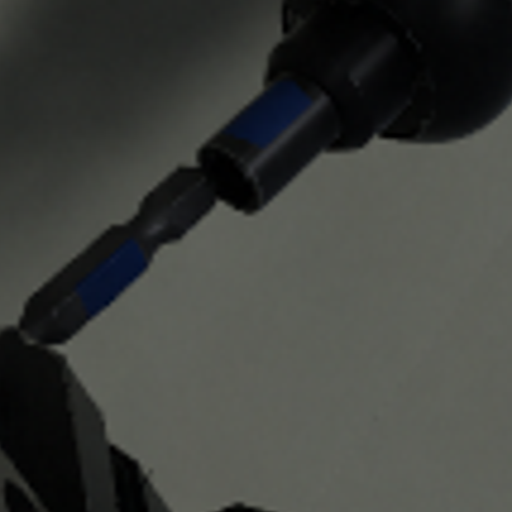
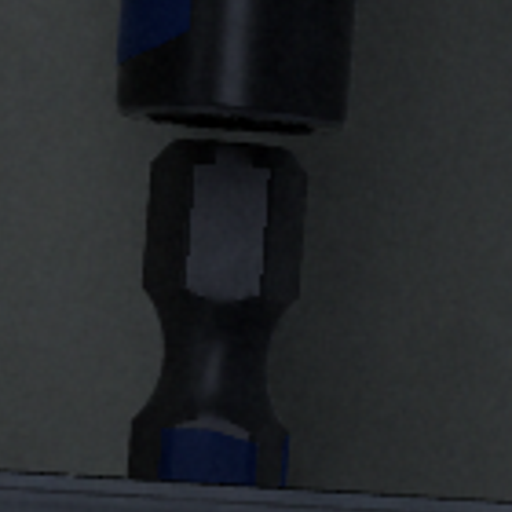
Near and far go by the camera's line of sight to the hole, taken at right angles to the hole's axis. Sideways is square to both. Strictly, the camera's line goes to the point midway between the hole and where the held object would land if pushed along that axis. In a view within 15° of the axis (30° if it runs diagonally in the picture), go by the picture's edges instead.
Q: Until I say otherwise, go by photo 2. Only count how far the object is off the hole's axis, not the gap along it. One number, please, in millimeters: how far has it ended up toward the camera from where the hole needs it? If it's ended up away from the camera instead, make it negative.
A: -5 mm
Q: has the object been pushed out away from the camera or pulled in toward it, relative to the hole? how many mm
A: pushed out away from the camera, 5 mm
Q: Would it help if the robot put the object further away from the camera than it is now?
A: No
